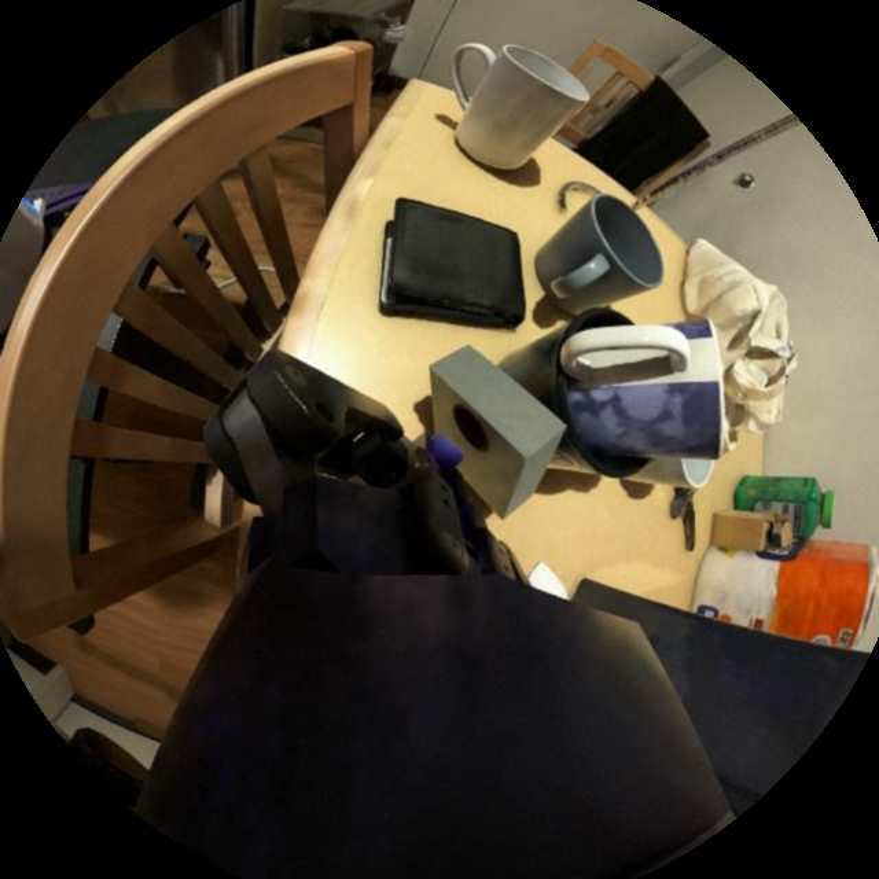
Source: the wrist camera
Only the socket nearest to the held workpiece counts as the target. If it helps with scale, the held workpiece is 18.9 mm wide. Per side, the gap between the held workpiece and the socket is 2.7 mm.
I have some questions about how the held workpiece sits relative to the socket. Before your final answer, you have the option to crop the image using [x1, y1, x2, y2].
[390, 340, 530, 480]
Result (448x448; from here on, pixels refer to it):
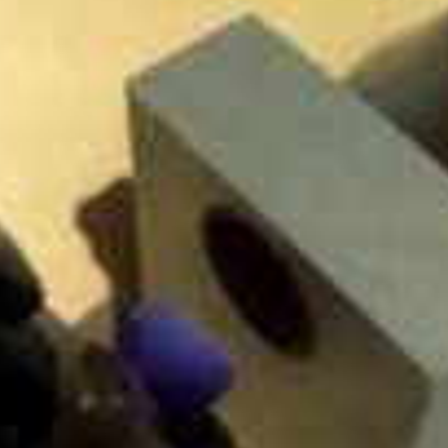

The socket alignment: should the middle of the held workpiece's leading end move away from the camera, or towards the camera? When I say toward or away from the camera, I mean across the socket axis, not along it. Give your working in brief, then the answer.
Leading end at [188, 344], socket at [255, 283]
Gap along the axis ≈ 12.5 mm
Pushed straight in, it lands at [249, 302]
Its miss has a component of 15.5 px away from the camera
Scale that way ≈ 2.44 px/mm
Offset = 15.5 / 2.44 = 6.4 mm
So: towards

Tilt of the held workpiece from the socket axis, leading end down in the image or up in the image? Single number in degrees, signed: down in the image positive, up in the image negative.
-11
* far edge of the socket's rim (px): [232, 300]
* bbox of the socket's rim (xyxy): [206, 214, 308, 350]
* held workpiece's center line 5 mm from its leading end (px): [167, 366]
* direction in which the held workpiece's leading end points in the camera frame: [0.65, -0.66, 0.38]
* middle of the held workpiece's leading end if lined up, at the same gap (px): [192, 326]
